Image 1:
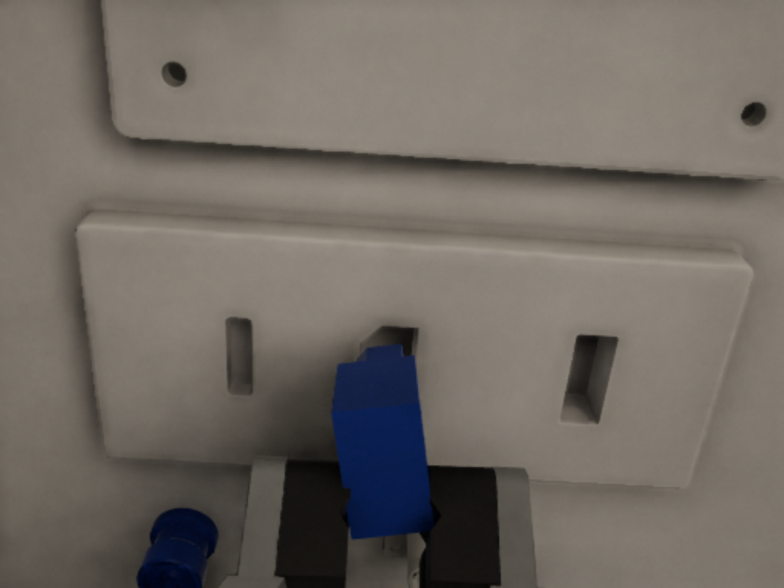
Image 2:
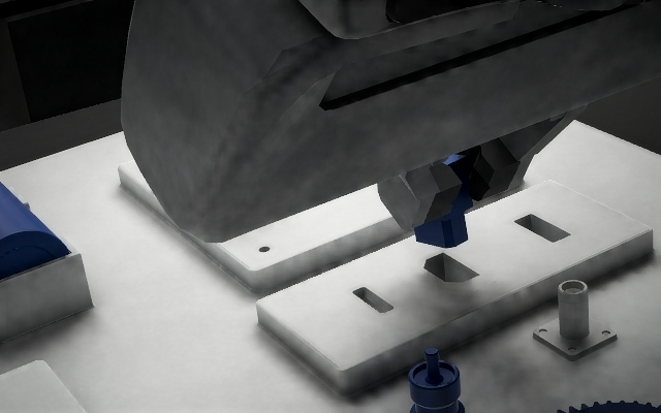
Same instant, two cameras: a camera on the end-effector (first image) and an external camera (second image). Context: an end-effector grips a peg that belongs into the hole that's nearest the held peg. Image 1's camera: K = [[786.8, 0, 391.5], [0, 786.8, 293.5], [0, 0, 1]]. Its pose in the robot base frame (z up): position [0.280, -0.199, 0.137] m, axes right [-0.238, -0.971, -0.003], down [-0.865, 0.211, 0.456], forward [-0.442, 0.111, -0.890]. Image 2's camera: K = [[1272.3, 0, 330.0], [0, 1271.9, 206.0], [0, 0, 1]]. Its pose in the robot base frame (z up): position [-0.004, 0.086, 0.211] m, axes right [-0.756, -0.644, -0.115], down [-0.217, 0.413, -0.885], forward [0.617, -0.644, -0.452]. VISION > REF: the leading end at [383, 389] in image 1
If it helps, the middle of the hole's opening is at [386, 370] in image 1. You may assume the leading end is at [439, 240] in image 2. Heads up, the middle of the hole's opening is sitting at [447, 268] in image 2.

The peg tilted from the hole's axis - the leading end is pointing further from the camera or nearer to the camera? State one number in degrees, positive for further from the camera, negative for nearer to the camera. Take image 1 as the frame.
+7.8
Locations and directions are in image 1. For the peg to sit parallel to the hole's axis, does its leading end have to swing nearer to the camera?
Yes
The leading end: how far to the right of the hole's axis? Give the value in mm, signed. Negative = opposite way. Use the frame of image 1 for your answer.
-0.5
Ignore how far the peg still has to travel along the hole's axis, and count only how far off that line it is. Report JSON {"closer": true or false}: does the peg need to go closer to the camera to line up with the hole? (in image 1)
{"closer": false}
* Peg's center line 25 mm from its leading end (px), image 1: [384, 468]
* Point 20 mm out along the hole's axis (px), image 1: [385, 438]
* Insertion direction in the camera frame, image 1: [0.00, -0.46, 0.89]
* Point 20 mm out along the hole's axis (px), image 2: [443, 211]
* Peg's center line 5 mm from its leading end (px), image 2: [437, 224]
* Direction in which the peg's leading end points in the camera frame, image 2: [0.18, 0.92, 0.34]
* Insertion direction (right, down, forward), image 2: [0.12, 0.88, 0.45]
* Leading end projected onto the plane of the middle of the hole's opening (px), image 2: [442, 266]
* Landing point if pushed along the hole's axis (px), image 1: [384, 360]
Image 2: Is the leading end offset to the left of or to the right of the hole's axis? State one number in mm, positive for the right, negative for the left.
-1.7
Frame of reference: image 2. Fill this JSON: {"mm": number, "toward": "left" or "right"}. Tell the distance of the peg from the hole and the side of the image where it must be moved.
{"mm": 1.7, "toward": "right"}
